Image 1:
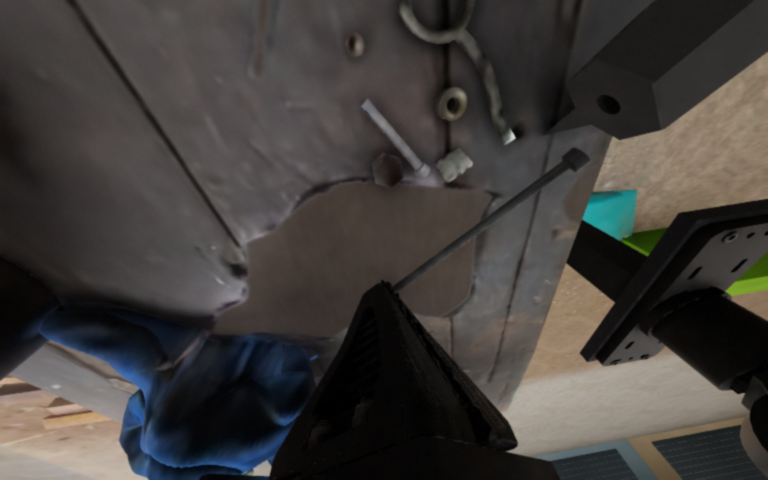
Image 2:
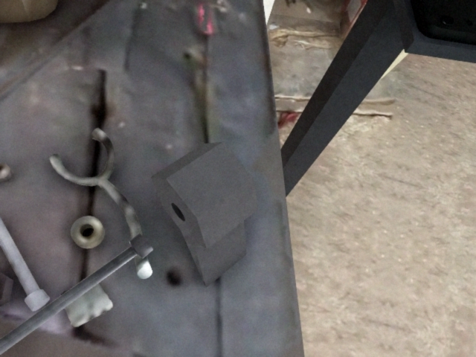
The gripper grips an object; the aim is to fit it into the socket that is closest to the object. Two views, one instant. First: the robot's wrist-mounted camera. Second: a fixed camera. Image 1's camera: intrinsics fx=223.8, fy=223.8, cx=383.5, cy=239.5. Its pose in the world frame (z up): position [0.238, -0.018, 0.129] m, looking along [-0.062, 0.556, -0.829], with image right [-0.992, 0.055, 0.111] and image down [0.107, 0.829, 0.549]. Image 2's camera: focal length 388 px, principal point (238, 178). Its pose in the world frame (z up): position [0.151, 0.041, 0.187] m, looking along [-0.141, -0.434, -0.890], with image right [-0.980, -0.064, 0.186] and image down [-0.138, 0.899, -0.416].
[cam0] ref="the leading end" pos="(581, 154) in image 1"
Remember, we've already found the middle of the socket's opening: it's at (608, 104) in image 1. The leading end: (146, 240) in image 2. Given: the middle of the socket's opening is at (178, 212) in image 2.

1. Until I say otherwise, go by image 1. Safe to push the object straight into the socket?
No. Tilt the object's tail end 2.7 deg down in the image and 3.5 deg toward the camera, pivoting on its leading end. Move the object 7.2 mm up in the image and 2.5 mm away from the camera. Then guide it straight in.
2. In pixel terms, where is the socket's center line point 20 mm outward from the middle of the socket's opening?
(554, 150)
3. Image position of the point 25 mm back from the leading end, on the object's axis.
(516, 202)
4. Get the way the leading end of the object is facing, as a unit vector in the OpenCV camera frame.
[0.68, -0.61, -0.41]
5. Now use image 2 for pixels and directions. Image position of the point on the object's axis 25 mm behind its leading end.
(81, 289)
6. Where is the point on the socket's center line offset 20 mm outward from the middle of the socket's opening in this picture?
(132, 243)
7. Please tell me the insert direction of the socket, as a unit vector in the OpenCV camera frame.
[0.75, -0.53, 0.40]
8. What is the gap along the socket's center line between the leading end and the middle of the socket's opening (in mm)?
16.4 mm
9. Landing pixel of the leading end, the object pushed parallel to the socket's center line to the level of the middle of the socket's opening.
(185, 213)
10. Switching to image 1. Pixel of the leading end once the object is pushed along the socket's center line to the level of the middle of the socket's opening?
(630, 114)
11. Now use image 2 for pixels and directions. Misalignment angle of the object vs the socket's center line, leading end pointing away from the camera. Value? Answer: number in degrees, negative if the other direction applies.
-4.2
